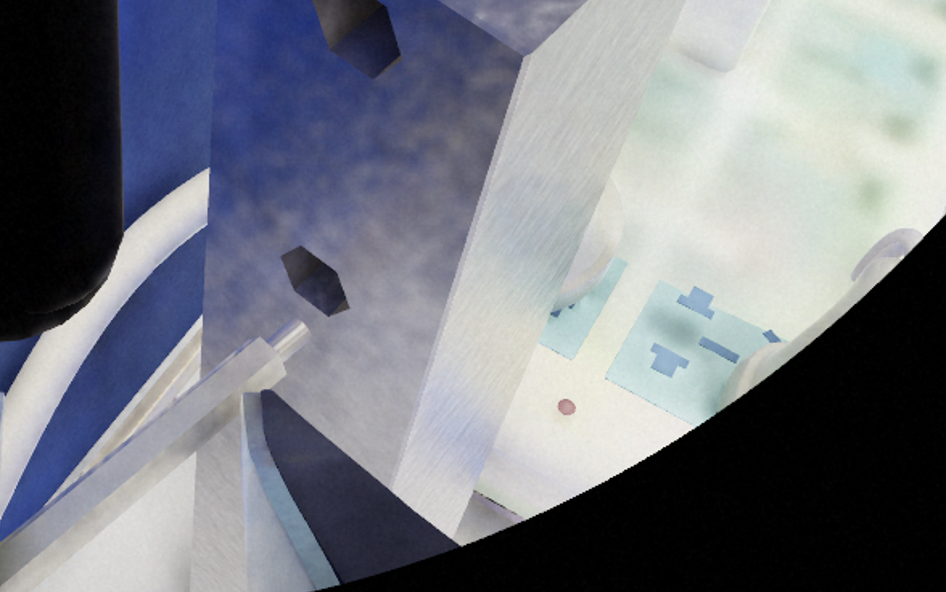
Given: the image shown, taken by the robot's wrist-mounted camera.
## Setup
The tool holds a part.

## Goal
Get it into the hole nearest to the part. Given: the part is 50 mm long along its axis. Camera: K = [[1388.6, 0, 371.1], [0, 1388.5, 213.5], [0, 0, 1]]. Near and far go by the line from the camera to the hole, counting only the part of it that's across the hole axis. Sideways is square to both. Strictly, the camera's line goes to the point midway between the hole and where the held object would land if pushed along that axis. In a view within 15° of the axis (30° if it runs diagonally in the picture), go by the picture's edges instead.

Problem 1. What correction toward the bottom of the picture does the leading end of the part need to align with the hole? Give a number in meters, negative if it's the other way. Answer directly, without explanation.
-0.003

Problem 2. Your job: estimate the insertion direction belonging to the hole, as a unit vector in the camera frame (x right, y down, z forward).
[0.62, -0.59, 0.52]

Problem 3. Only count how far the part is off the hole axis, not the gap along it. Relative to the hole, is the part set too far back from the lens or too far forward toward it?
Too far back from the lens, 2 mm.

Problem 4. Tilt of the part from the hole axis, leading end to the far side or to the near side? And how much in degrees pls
near side, 1°

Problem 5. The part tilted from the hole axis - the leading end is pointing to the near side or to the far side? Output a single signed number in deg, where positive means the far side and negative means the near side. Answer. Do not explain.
-1

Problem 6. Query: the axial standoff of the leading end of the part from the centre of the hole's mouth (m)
0.004 m

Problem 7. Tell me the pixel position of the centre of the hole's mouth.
(314, 282)

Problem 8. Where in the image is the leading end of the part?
(302, 328)

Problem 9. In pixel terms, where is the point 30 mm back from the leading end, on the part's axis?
(77, 515)

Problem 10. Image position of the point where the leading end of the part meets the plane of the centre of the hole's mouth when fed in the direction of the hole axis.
(326, 304)
